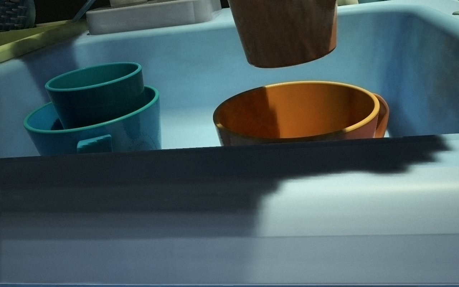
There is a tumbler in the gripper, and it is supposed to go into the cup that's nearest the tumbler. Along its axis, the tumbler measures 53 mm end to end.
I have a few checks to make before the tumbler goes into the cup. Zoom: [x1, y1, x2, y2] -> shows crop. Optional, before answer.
[160, 0, 430, 270]
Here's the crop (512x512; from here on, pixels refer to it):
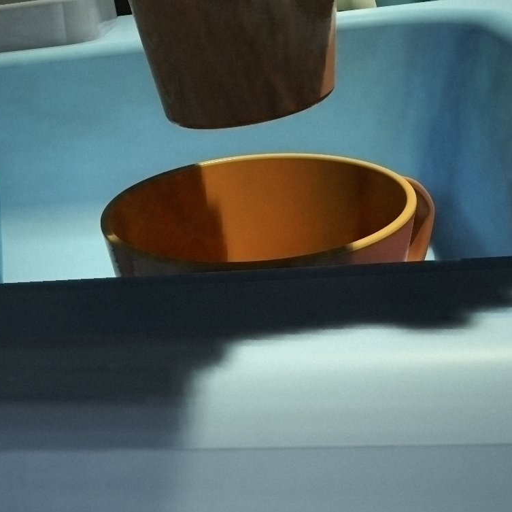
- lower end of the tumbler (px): [249, 103]
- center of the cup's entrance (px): [252, 199]
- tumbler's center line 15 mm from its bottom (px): [236, 17]
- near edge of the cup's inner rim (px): [255, 261]
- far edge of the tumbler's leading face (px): [247, 83]
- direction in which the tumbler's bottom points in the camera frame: [0.21, 0.88, 0.42]
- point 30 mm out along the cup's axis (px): [241, 36]
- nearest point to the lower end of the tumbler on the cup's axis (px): [245, 104]
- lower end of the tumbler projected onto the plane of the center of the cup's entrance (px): [255, 198]

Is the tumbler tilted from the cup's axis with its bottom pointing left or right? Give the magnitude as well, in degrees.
right, 5°

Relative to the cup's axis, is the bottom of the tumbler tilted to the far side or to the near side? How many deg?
far side, 1°
